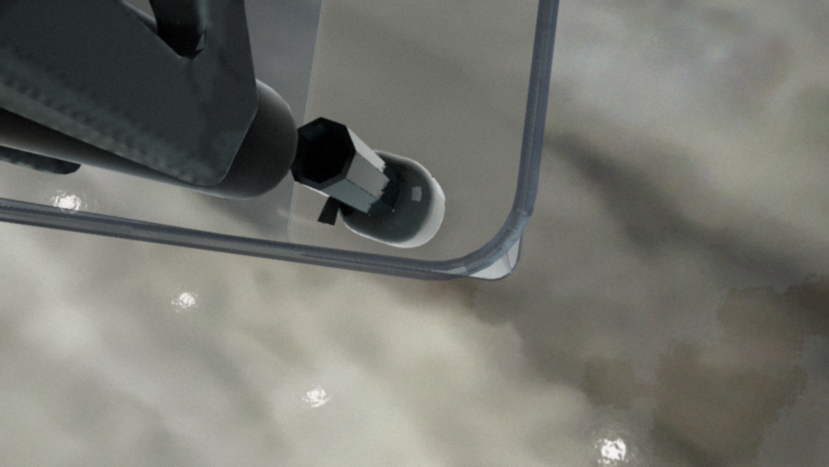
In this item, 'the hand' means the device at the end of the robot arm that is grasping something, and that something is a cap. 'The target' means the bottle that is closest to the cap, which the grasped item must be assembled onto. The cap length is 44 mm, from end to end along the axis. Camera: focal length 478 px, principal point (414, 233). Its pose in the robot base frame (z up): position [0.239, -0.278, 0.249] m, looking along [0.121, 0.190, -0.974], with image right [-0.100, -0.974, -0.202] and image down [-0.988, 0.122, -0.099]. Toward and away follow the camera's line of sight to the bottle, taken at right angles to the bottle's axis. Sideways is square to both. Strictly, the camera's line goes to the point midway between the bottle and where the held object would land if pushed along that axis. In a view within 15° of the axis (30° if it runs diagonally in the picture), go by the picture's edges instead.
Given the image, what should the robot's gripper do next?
Tilt the cap's back end 4 deg toward the top of the picture, pivoting on its leading end. Move the cap 5.4 mm toward the top of the picture and 3.6 mm toward the viewer. Then slide it straight on.
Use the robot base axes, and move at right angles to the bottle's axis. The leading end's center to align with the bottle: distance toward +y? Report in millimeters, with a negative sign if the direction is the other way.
-6.1
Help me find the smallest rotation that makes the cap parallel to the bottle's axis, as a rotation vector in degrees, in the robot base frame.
[2, 3, 0]
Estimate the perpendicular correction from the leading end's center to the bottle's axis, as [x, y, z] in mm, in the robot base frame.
[2.1, -6.1, 0.0]
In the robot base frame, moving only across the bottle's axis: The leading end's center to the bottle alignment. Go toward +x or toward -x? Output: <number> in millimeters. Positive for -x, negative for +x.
-2.1
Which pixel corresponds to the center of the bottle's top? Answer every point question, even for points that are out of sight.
(320, 153)
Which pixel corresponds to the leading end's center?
(245, 141)
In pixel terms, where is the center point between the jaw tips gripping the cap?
(159, 142)
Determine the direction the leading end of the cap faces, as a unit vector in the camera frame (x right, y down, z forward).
[0.23, 0.05, 0.97]
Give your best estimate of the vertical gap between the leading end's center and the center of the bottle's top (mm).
19.2
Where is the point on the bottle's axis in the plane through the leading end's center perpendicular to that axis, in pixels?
(276, 124)
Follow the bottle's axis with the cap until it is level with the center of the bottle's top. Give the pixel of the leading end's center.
(294, 167)
